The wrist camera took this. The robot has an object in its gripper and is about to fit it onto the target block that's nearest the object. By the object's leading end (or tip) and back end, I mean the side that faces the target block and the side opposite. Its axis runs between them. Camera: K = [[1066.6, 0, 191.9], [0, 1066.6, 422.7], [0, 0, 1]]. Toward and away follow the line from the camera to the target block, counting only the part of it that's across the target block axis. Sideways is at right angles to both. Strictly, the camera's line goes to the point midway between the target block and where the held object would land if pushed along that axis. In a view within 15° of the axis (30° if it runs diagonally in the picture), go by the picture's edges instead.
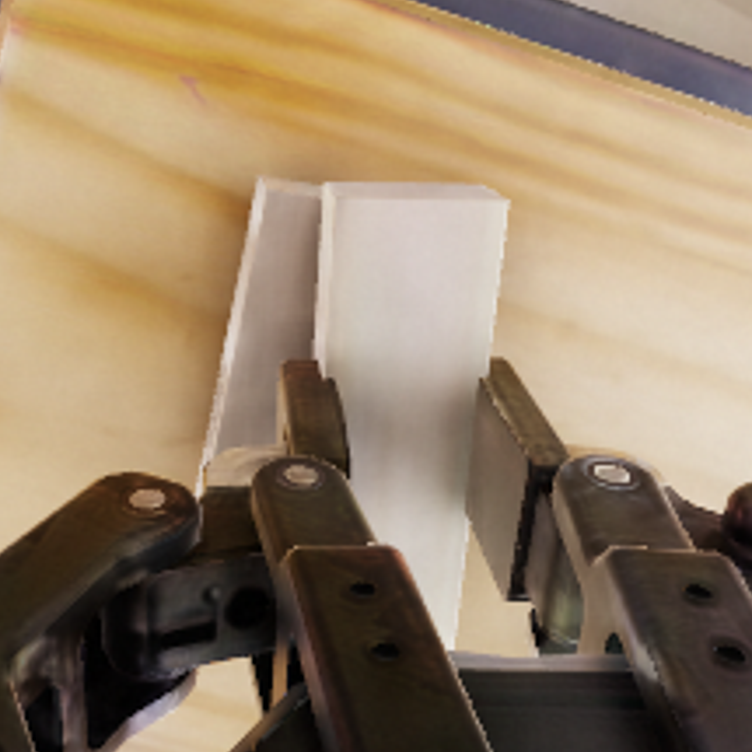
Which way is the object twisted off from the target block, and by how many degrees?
Counterclockwise, 9.3°
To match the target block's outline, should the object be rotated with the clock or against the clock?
with
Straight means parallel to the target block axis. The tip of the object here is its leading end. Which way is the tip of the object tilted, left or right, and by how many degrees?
Right, 1.9 degrees
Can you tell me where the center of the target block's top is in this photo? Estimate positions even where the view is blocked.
(293, 425)
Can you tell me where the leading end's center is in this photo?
(383, 412)
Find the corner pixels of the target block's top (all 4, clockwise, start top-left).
(265, 185), (422, 214), (316, 629), (179, 609)
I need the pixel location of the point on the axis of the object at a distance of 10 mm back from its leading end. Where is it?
(393, 434)
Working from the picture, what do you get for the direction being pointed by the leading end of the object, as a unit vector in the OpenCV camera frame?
[0.01, -0.36, 0.93]
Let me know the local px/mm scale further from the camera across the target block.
5.6
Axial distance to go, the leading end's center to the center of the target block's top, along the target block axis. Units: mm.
1.2 mm
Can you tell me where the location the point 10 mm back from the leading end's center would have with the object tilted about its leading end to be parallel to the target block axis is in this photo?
(396, 434)
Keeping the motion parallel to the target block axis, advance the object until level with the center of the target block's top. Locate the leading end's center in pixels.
(382, 409)
